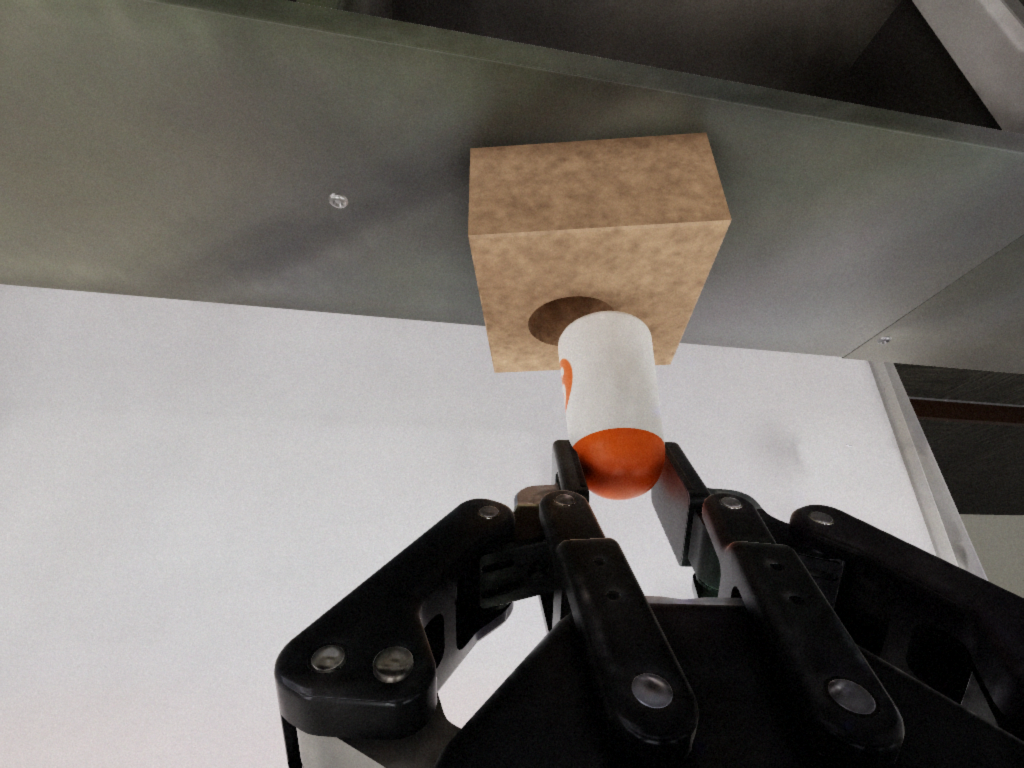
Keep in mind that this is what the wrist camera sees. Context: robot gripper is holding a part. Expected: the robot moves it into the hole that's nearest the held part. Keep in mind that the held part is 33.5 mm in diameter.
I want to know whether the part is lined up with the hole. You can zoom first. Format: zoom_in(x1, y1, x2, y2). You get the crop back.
zoom_in(440, 260, 830, 650)
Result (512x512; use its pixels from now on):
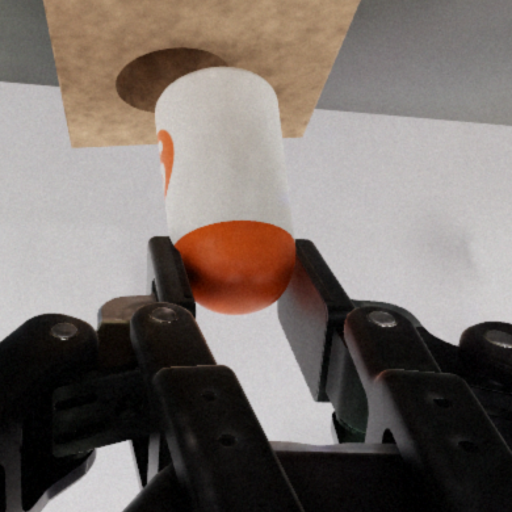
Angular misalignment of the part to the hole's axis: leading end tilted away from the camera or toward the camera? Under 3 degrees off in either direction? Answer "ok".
away
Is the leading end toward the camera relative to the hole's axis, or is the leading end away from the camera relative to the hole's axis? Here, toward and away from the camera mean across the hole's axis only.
toward
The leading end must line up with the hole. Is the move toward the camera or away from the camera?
away
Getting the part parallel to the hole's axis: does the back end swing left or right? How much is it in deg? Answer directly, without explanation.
0 degrees
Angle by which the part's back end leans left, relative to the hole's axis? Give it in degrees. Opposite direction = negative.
0
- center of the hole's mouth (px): [173, 83]
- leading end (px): [214, 104]
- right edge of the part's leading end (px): [274, 97]
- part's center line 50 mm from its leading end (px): [234, 265]
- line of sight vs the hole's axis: 56 degrees
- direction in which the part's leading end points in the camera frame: [0.01, -0.81, 0.59]
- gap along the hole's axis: 12.7 mm
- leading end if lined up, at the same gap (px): [176, 119]
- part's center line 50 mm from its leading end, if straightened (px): [235, 277]
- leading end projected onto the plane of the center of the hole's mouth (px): [210, 66]
